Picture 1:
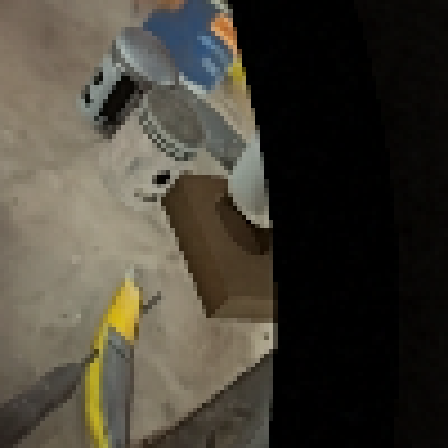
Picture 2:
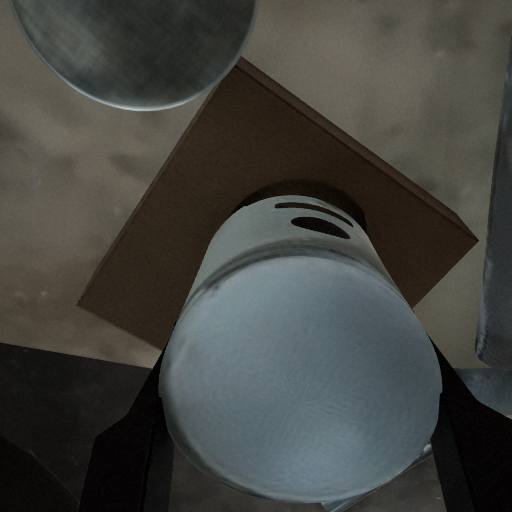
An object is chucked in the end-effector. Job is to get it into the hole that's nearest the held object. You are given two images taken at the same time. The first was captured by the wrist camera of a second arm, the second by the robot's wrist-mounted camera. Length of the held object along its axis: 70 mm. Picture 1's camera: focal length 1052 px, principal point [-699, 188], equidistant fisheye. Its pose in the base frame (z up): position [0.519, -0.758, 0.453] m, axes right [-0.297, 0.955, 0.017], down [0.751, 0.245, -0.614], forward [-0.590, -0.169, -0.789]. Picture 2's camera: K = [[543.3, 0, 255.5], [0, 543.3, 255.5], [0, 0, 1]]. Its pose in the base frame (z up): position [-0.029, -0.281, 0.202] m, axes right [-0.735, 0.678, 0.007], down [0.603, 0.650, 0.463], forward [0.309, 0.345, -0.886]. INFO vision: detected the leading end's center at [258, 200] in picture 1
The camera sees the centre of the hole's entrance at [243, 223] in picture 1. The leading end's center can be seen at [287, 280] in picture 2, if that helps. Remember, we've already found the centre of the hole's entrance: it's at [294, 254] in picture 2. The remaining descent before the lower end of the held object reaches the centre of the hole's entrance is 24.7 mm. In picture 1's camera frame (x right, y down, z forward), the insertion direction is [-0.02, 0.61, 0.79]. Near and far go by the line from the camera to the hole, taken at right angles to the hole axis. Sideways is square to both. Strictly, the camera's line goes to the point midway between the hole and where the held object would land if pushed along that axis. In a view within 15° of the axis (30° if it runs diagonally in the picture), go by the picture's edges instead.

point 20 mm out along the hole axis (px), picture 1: [258, 206]
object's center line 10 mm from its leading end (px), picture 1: [264, 190]
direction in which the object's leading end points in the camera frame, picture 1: [0.09, 0.70, 0.71]
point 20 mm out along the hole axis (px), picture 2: [298, 282]
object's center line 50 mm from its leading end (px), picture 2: [294, 357]
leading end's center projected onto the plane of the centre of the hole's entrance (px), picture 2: [283, 245]
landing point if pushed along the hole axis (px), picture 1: [238, 221]
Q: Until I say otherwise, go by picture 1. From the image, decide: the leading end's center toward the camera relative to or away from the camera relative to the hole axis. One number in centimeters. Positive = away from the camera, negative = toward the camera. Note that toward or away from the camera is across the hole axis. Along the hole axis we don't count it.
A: -0.42
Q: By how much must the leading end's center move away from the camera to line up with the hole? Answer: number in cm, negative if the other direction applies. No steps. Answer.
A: 0.42
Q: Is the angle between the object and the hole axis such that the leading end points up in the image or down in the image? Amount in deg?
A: down, 8.6 deg
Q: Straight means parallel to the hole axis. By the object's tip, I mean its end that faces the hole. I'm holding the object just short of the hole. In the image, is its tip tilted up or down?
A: Down
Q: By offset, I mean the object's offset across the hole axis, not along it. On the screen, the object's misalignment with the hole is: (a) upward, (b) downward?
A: (a) upward
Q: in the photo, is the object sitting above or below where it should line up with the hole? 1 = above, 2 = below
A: 1
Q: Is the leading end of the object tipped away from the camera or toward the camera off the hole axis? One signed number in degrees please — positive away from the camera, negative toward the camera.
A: 2.6
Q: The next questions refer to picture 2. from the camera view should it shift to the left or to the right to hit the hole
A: to the right
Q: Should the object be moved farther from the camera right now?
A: Yes
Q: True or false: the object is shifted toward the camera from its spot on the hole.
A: True
